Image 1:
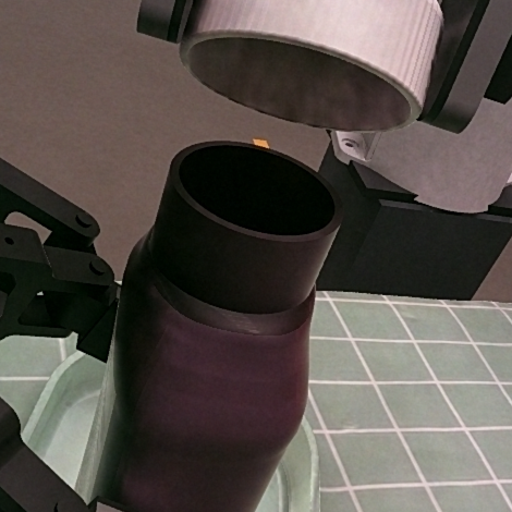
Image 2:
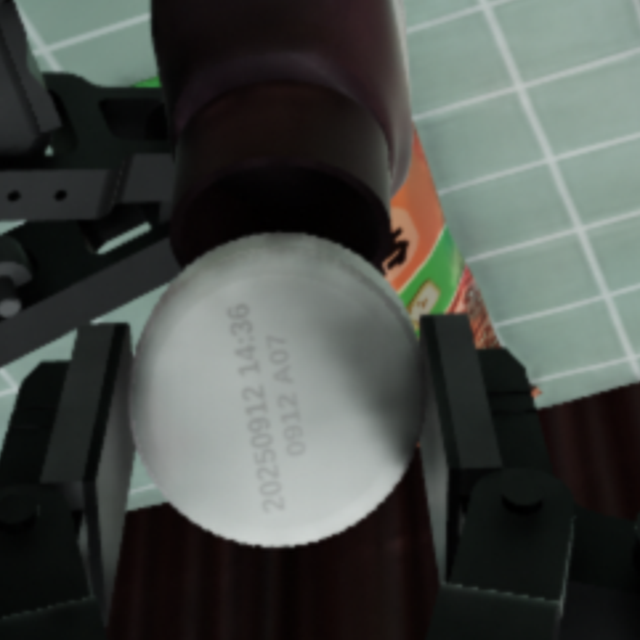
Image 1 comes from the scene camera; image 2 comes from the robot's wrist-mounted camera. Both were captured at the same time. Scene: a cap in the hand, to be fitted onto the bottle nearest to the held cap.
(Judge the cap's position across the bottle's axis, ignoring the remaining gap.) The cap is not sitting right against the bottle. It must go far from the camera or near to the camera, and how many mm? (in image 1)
Far from the camera, by 5.1 mm.
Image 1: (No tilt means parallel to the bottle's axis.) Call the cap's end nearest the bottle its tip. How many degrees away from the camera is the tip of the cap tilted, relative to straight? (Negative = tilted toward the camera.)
-38°
